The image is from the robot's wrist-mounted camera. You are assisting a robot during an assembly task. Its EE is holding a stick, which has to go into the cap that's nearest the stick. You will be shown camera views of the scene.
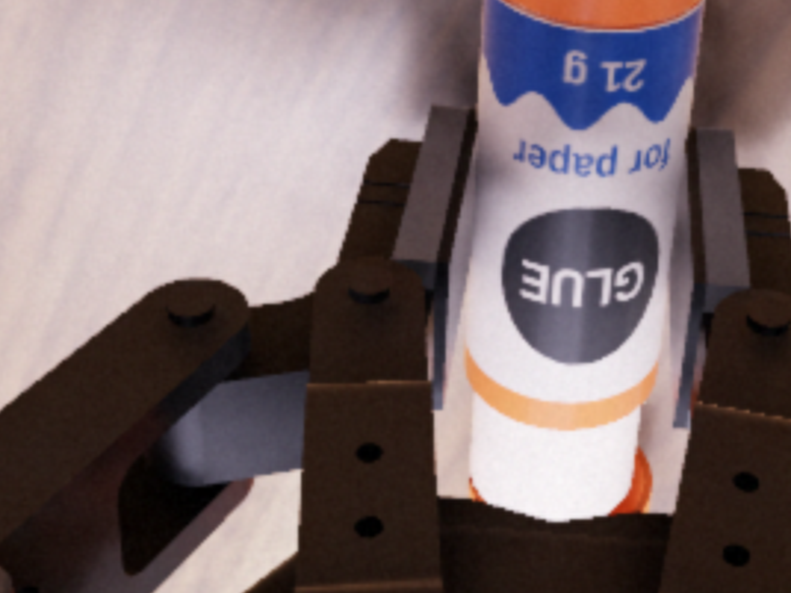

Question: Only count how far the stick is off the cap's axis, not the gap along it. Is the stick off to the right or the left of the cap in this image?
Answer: The left
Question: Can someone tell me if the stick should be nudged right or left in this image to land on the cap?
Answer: It should be nudged right.
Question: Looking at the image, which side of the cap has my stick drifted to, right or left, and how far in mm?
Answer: Left, 1.6 mm
